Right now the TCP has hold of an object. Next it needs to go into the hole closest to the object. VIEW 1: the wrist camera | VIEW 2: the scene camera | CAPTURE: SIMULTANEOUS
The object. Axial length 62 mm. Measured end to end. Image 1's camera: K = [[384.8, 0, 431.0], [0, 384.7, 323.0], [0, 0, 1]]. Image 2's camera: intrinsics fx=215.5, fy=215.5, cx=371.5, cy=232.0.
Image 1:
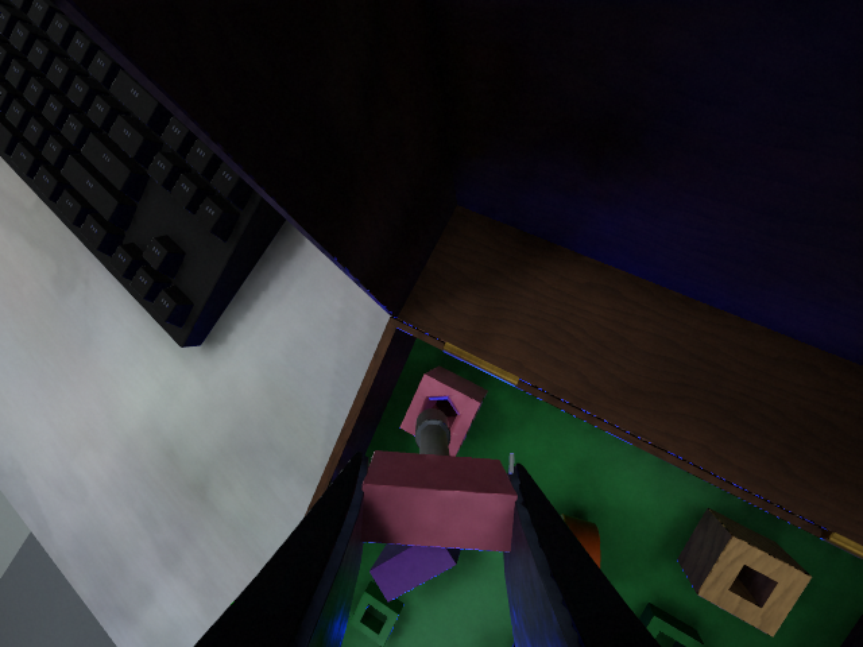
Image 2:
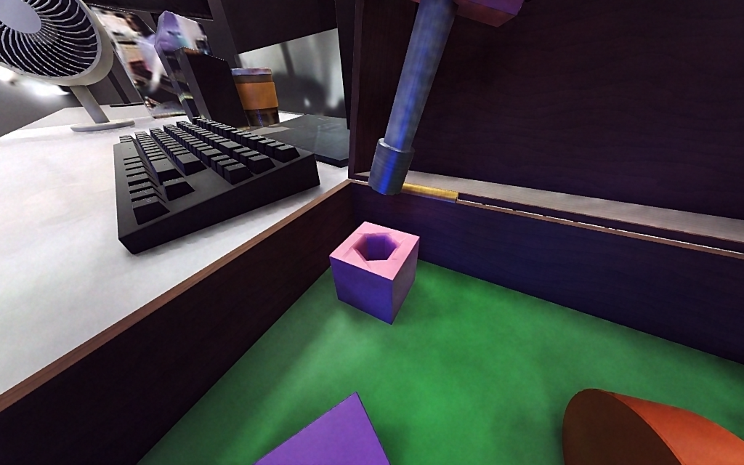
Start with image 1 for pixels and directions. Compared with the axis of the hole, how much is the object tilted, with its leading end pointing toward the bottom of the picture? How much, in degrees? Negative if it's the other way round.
-0.4

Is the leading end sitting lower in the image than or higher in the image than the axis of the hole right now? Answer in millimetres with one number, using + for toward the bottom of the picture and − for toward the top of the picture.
-3.3

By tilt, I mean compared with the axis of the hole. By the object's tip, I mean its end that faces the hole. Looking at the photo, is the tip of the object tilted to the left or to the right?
To the left.

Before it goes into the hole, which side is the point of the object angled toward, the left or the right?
It's angled toward the left.
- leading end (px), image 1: (432, 424)
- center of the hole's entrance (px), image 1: (439, 416)
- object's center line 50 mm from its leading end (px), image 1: (436, 489)
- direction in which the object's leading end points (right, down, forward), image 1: [-0.02, -0.03, 1.00]
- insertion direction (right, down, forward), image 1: [0.26, -0.02, 0.97]
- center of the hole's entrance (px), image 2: (376, 245)
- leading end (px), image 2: (384, 187)
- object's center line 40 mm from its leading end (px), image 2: (432, 27)
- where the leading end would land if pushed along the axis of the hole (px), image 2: (384, 240)
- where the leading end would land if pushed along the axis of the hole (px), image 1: (446, 408)

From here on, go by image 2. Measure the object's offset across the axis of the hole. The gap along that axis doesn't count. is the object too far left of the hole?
no

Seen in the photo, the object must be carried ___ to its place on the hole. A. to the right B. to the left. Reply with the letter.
B
